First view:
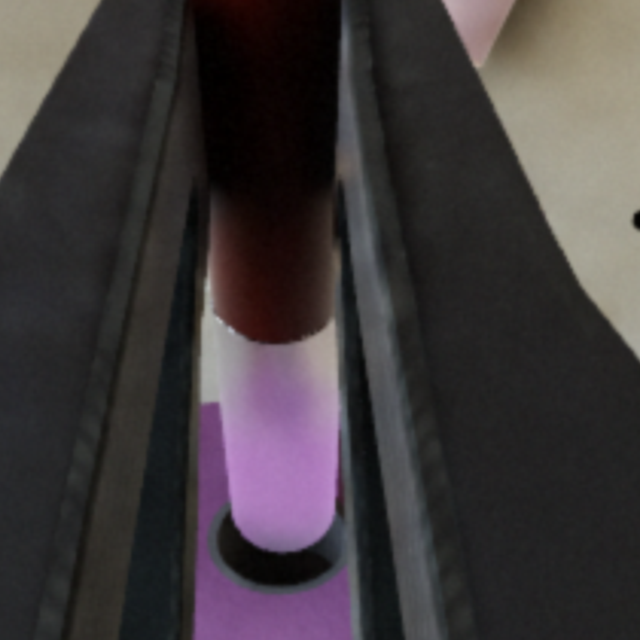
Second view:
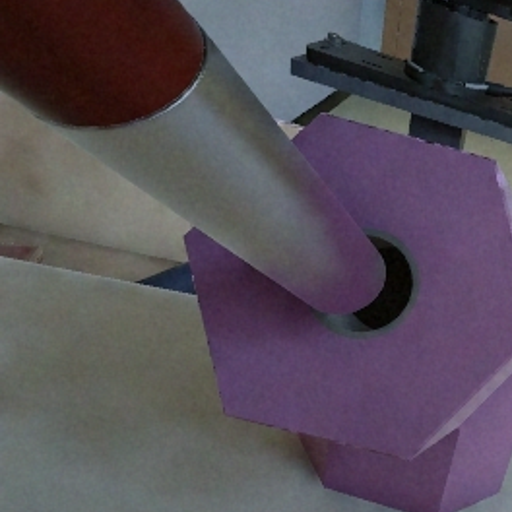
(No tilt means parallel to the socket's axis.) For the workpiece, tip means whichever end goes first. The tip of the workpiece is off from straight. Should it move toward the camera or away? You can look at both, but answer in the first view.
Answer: toward
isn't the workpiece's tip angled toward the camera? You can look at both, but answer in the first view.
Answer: no
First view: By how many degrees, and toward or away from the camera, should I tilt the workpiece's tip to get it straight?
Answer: 15 degrees, toward the camera.
